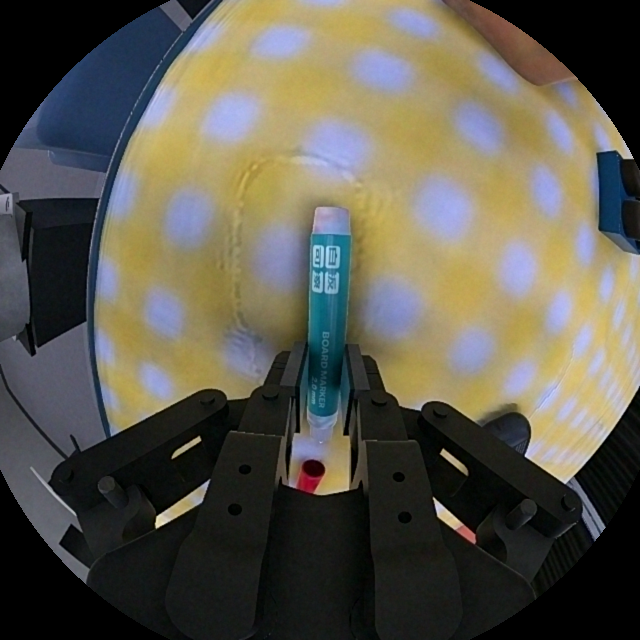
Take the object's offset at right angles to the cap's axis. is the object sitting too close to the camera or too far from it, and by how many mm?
too close to the camera, 3.1 mm

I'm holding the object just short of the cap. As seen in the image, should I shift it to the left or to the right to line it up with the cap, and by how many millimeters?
To the right, 1.8 mm

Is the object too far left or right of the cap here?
left

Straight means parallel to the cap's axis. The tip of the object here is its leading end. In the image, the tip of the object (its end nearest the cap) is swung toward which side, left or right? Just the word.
right
